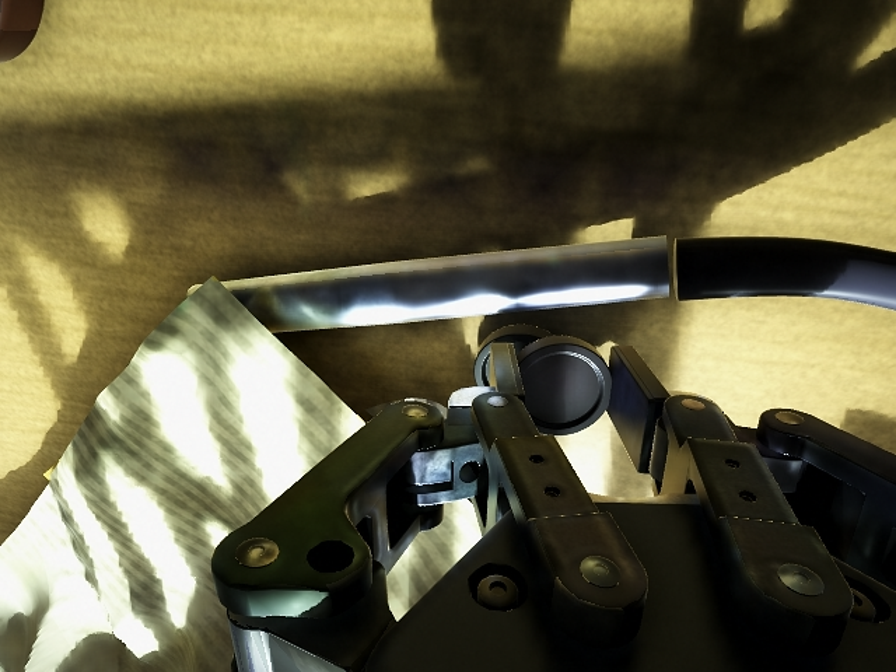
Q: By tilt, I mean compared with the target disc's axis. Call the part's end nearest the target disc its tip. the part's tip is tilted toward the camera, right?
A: no
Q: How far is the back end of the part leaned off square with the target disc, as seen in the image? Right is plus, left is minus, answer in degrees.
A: 10.6°
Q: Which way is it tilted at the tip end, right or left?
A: left
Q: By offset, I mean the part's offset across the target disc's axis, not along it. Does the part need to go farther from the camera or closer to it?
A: Farther from the camera, by 3 mm.
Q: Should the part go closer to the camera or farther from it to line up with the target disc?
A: Farther
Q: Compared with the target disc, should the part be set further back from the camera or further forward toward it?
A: Further back
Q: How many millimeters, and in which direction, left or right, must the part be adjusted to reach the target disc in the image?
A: 11 mm, left
